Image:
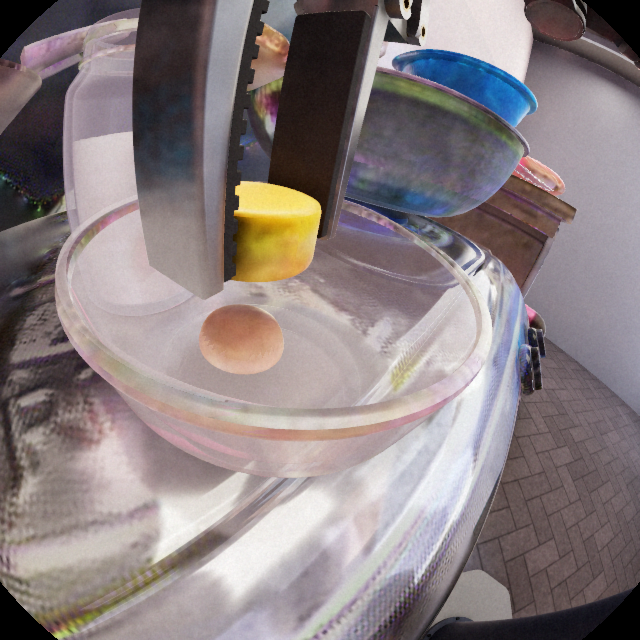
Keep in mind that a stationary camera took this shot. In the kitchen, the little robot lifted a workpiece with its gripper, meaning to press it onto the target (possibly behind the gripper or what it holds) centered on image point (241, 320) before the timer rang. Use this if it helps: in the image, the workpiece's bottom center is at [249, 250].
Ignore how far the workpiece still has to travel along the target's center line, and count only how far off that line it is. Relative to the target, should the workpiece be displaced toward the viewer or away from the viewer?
Toward the viewer
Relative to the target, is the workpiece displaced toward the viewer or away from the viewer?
Away from the viewer
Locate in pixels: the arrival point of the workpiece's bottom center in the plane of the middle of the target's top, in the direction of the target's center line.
[244, 312]
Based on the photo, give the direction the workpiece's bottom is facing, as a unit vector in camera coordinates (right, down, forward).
[-0.22, 0.78, 0.59]
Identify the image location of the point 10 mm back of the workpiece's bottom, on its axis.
[254, 211]
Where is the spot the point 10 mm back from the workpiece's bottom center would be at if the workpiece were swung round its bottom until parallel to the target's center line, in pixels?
[253, 211]
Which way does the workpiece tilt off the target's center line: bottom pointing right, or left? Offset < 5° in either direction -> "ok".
ok
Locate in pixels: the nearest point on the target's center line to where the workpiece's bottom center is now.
[246, 256]
